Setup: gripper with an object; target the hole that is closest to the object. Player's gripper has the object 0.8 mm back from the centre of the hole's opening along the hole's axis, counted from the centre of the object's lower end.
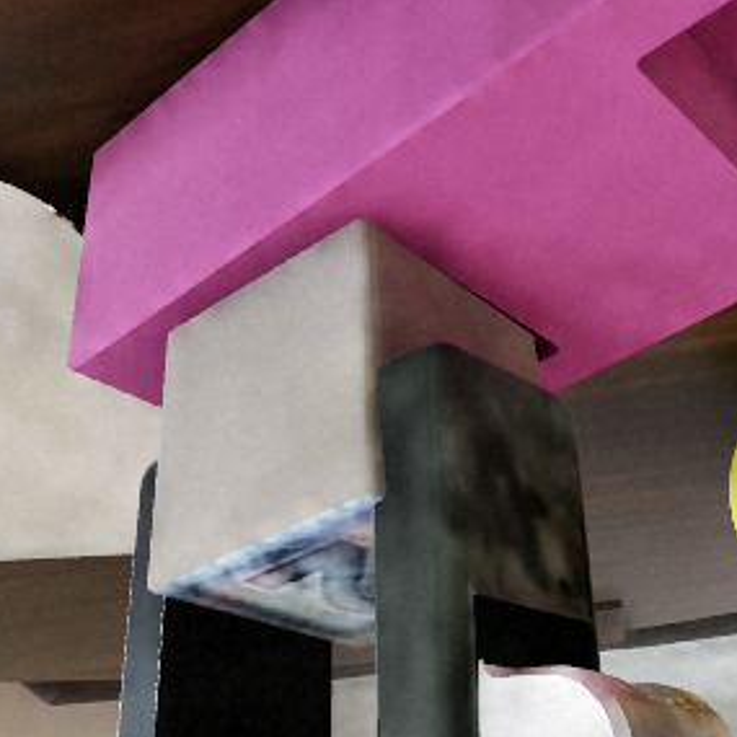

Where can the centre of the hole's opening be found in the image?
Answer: [378, 352]
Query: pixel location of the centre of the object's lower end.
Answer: [355, 331]
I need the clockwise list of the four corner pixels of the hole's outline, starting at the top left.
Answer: [185, 354], [377, 229], [563, 349], [378, 444]
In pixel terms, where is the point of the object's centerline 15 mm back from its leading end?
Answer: [362, 457]
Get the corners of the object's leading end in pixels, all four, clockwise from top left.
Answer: [164, 330], [359, 210], [536, 332], [352, 423]
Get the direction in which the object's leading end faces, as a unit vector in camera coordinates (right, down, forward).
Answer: [-0.08, -0.82, 0.56]
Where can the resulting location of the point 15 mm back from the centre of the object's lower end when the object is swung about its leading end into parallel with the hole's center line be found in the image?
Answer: [361, 456]
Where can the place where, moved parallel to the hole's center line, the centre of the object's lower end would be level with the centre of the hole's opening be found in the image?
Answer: [354, 325]
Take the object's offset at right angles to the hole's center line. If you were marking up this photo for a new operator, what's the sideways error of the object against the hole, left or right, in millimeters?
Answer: Left, 2.4 mm
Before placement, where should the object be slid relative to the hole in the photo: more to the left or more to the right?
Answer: It should be slid more to the right.
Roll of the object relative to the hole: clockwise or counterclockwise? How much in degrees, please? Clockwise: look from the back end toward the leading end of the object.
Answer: 2° clockwise
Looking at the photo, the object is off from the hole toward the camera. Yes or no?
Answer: Yes
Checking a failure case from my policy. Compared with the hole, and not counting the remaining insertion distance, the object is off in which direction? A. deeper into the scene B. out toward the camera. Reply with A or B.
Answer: B
